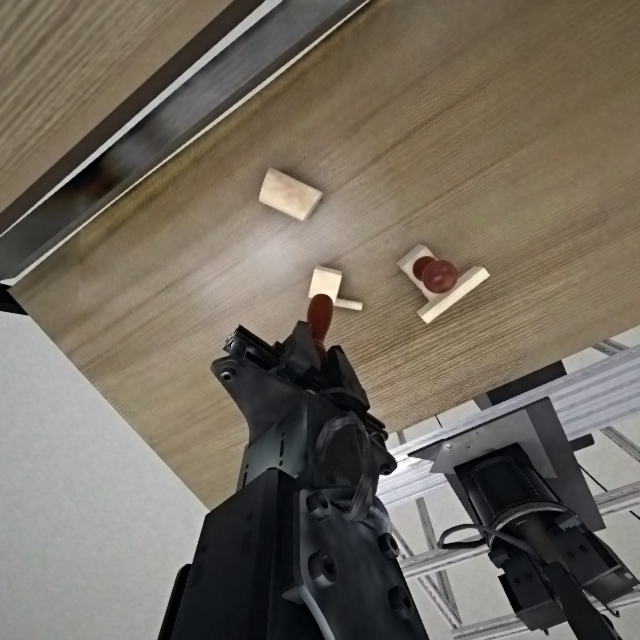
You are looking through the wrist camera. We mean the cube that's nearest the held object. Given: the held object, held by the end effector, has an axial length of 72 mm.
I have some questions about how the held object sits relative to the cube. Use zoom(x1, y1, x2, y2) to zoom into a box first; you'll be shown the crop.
zoom(280, 190, 420, 330)
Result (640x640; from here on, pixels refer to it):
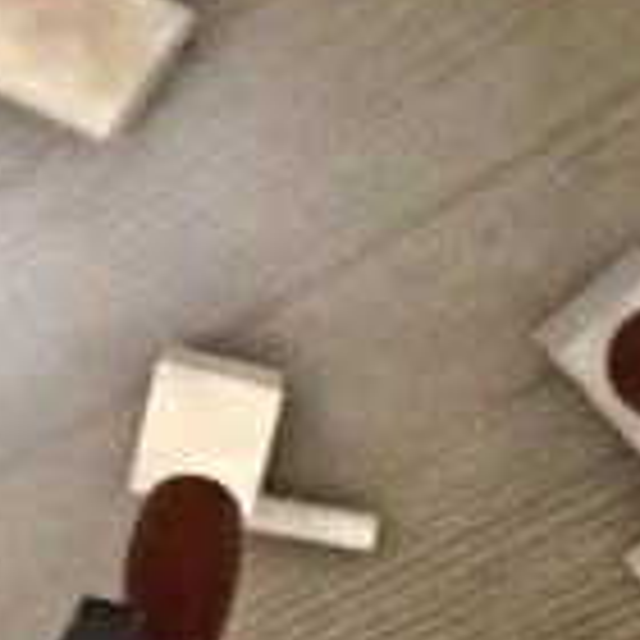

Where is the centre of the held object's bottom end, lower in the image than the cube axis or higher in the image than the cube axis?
higher

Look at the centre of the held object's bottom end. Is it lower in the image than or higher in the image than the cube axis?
higher

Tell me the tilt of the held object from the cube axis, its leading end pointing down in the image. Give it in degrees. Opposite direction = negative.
-15

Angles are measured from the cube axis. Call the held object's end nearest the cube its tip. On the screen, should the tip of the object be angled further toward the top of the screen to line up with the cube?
No

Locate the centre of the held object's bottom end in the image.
(192, 515)

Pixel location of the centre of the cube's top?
(204, 442)

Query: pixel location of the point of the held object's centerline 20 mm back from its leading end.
(180, 581)

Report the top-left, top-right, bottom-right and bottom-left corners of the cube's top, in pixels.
(156, 362), (284, 392), (251, 520), (127, 491)

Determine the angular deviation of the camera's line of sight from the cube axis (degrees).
13

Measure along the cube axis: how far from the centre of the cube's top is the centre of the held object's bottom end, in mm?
Unclear when looking along the axis: about 72 to 103 mm. A look from the side would help.

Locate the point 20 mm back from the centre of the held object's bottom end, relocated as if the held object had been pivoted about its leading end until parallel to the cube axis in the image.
(185, 550)

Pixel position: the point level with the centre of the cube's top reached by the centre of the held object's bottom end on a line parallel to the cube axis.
(209, 423)
